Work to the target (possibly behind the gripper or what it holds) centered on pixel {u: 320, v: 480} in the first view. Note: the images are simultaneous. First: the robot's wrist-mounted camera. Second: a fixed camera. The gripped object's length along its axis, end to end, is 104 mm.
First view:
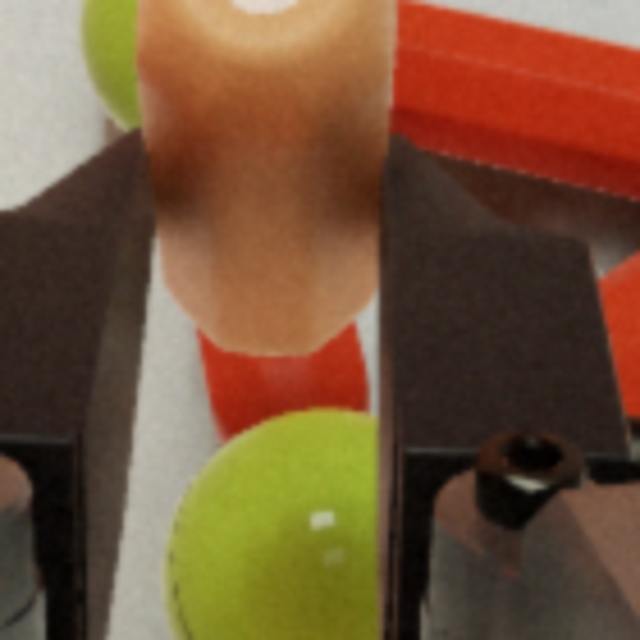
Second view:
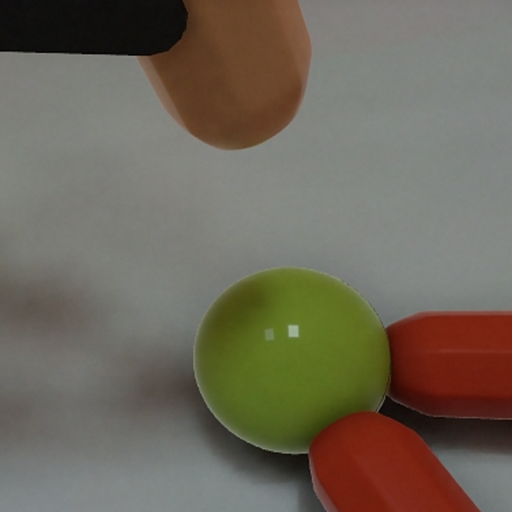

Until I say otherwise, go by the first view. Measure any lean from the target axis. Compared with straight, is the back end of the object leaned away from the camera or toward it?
Toward the camera

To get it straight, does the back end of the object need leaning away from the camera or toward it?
Away from the camera

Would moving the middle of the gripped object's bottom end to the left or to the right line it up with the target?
Right

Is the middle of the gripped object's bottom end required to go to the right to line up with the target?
Yes

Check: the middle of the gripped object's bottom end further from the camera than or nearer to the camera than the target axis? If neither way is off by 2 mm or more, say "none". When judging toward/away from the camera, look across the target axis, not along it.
Further

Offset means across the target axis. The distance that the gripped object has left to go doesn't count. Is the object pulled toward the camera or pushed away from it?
pushed

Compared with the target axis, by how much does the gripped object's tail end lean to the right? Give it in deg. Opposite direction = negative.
2

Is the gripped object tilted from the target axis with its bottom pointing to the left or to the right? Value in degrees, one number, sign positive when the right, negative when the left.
-2
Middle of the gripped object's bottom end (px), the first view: (275, 396)
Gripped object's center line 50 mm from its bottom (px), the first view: (267, 160)
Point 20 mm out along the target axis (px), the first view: (310, 352)
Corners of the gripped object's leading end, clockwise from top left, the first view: (122, 388), (283, 257), (428, 404), (266, 544)
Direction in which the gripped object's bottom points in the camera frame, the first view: [0.04, 0.46, 0.89]
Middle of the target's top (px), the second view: (288, 303)
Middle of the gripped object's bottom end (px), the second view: (307, 244)
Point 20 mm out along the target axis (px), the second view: (290, 220)
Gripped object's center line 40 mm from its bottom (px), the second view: (214, 31)
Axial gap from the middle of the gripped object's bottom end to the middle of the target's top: 11 mm
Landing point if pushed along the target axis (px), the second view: (305, 287)
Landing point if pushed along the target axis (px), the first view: (281, 463)
